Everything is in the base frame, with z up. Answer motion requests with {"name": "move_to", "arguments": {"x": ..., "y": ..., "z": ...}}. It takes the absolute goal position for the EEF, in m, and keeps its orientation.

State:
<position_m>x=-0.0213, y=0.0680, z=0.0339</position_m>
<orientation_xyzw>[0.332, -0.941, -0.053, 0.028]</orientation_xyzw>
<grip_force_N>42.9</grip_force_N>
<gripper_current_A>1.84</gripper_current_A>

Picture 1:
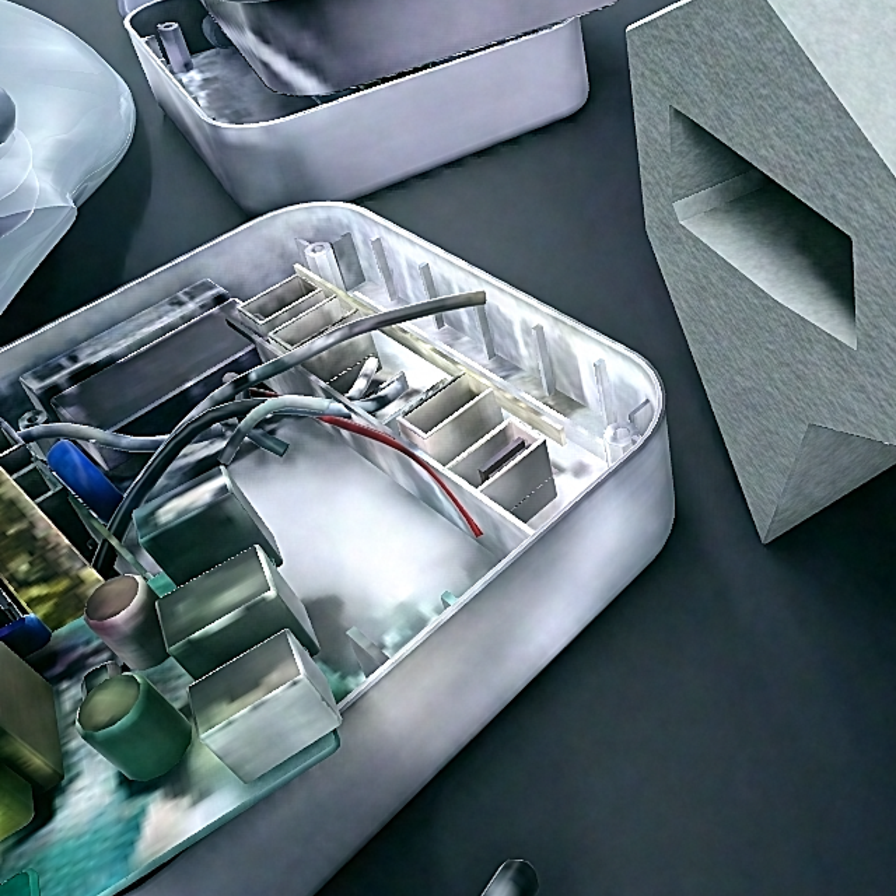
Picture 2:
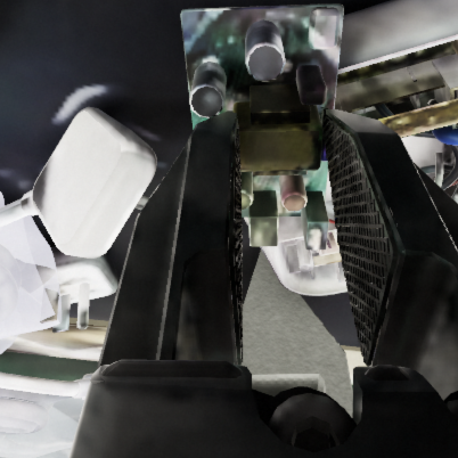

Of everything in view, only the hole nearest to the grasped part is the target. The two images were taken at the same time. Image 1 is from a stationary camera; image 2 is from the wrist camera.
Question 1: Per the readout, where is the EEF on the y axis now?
0.0680 m
